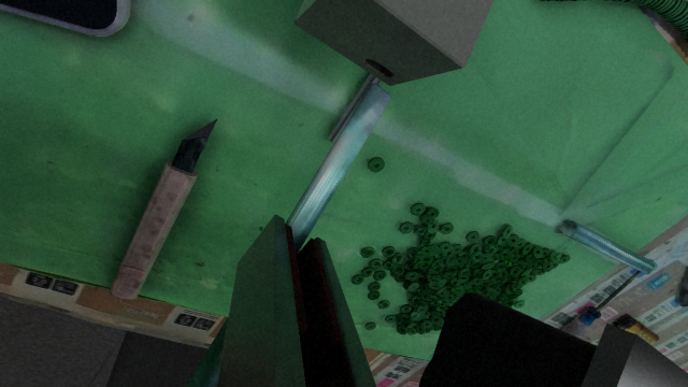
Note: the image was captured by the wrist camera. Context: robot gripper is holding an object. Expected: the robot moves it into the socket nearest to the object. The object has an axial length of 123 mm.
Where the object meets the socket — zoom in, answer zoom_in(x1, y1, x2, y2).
zoom_in(280, 10, 460, 190)
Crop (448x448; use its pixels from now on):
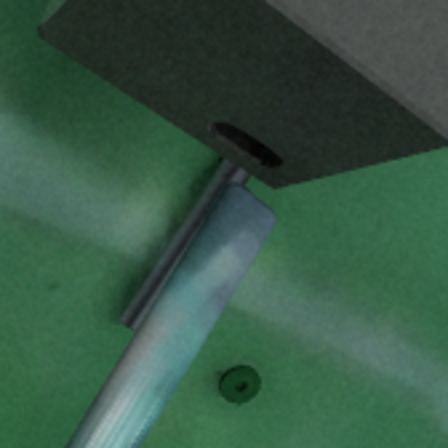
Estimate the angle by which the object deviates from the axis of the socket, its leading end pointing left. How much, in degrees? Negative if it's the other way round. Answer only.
-8
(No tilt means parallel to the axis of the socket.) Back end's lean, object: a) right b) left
b
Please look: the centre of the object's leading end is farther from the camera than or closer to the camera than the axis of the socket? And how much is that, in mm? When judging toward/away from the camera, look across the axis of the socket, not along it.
1 mm farther
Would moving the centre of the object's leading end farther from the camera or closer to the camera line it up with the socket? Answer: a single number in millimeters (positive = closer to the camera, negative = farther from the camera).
1
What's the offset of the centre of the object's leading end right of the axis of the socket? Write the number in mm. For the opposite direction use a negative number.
4
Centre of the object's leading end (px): x=253, y=199
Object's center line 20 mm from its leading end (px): x=177, y=323
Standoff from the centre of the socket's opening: 6 mm
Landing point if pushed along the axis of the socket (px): x=271, y=158
